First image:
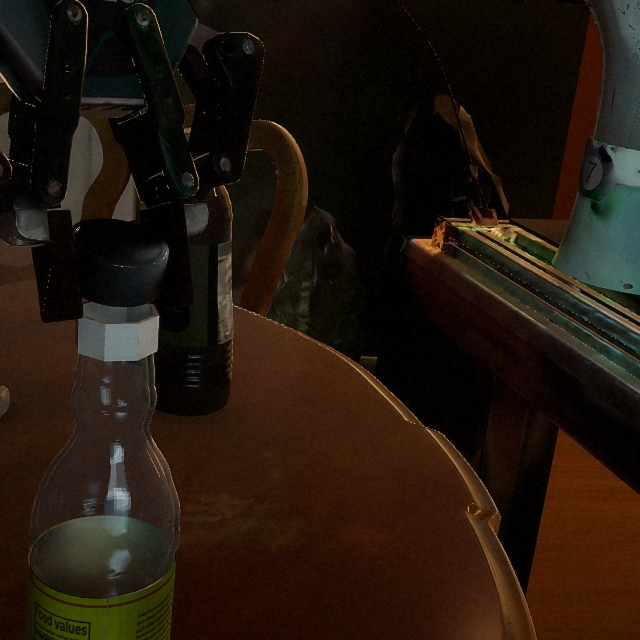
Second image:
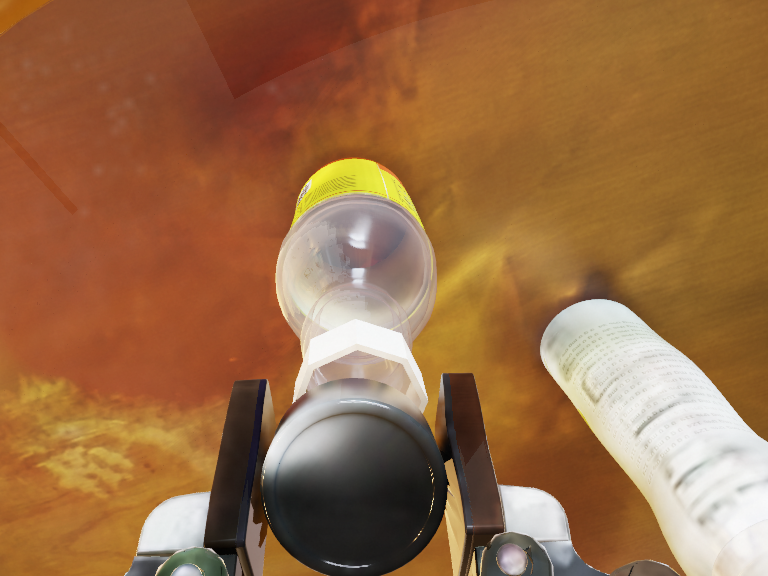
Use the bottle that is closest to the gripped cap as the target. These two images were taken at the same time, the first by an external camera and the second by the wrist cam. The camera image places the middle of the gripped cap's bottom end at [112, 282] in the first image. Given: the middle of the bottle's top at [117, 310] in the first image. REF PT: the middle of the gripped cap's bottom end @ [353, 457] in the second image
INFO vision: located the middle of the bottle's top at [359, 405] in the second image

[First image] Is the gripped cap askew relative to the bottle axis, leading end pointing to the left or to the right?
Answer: Left

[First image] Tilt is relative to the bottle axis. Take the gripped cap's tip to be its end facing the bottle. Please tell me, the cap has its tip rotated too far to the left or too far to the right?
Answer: Too far to the left.
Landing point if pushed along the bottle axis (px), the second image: [353, 437]
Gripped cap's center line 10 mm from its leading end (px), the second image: [354, 475]
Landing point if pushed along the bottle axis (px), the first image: [111, 302]
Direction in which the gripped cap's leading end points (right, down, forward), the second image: [-0.06, -0.11, 0.99]
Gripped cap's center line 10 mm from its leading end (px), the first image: [116, 258]
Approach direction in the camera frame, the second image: [-0.06, -0.34, 0.94]
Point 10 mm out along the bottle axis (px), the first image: [118, 283]

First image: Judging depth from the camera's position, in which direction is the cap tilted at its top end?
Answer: Toward the camera's position

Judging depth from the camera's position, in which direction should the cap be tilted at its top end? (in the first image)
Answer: Away from the camera's position
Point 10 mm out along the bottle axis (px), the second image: [360, 430]

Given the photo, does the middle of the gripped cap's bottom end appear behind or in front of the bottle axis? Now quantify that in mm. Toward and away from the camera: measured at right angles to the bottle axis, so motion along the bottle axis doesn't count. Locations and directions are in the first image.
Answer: Behind, 8 mm

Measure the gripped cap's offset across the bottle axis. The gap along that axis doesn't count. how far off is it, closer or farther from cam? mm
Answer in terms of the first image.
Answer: farther, 8 mm
